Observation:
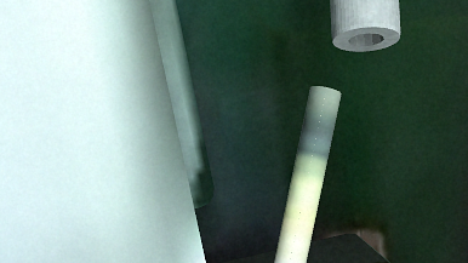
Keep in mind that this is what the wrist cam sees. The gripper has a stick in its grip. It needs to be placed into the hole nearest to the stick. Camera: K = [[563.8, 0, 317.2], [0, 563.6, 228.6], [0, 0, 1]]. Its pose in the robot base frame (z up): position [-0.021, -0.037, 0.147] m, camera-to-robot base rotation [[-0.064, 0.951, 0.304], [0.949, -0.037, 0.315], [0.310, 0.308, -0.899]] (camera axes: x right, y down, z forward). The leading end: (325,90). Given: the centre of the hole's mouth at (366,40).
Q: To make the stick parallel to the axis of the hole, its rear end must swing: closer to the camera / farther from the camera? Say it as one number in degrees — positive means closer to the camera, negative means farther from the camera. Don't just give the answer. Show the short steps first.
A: If it were straight, the stick would be seen about 75° from end-on
It's seen about 78° from end-on
Its rear end leans 78 - 75 = 3° farther from the camera, so its leading end points closer to the camera
Answer: 3

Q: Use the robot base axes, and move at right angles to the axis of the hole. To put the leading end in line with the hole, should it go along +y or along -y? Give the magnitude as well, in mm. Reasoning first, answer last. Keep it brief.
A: Move right ≈ 6.6 mm, along [-0.13, 0.93, 0.35]
Move farther from the camera ≈ 4.4 mm, along [0.32, 0.38, -0.87]
y: 6.6 × 0.93 + 4.4 × 0.38 = 7.8 mm
Answer: +y, 7.8 mm

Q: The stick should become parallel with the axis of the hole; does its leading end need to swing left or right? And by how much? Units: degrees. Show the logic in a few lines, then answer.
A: Leading end at (325,90)
20 mm back along its center line: (299,219)
If it were straight, that would be at (332,222)
The difference has a component of 33.4 px left
At about 6.59 px/mm, that's 33.4 / 6.59 = 5.1 mm
Its rear end leans asin(5.1 / 20) = 15° that way, so its leading end points right
Answer: Left, 15°

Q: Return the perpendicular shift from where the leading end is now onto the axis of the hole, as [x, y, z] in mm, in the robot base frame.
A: [0.5, 7.8, -1.4]

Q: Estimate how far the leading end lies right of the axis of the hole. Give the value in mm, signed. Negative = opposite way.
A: -6.6

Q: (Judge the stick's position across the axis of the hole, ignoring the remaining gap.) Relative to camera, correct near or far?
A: Far

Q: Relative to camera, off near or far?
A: Near

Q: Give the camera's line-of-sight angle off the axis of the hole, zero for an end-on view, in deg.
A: 70°

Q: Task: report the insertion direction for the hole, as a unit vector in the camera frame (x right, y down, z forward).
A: [-0.05, -1.00, 0.03]

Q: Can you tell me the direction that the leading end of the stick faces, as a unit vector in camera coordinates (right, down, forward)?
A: [0.20, -0.98, -0.03]

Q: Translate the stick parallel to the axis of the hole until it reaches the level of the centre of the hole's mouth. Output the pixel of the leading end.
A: (323,32)
